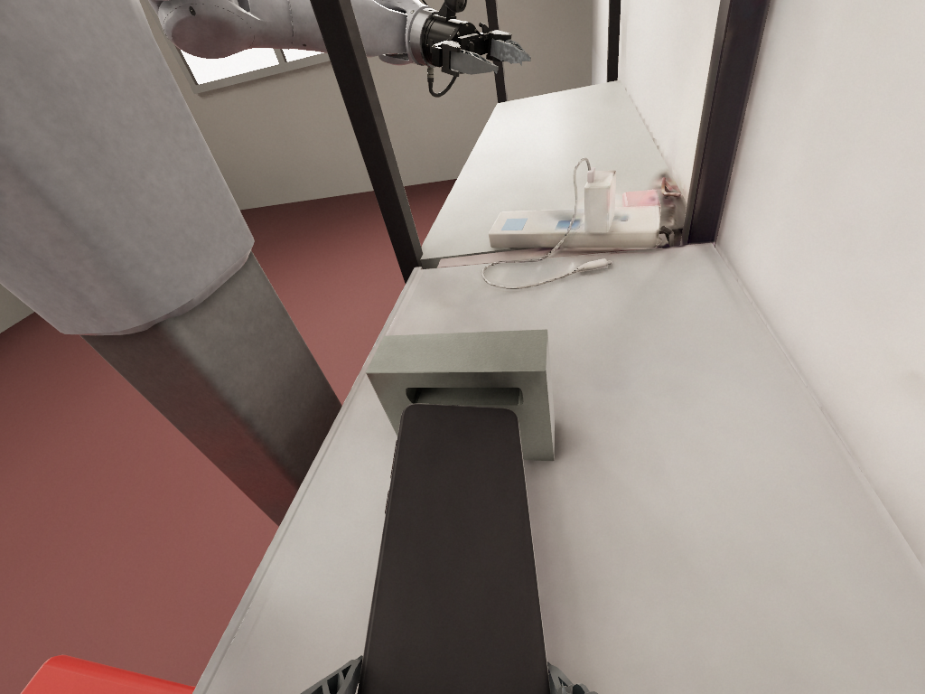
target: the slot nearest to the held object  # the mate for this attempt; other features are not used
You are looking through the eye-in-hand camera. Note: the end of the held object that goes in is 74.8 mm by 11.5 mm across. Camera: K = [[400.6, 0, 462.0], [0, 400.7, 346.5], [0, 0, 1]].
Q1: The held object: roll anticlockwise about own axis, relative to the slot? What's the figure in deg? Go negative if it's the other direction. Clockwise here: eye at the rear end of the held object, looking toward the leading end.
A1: -15
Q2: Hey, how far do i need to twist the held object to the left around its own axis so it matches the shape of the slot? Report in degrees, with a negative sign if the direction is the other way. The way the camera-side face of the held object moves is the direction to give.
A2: 15
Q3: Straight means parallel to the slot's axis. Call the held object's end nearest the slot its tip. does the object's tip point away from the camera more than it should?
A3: yes
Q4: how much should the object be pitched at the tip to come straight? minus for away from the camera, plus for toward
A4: +2°
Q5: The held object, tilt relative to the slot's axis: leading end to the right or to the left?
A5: Left
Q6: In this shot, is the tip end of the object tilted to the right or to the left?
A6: It's tilted to the left.
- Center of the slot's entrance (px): (462, 396)
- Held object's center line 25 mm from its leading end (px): (459, 441)
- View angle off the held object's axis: 51 deg
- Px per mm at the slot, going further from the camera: 1.0
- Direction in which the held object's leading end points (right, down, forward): [0.00, -0.67, 0.75]
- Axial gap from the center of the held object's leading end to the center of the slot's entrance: 11.0 mm
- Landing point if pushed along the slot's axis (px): (462, 396)
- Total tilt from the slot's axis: 10 deg
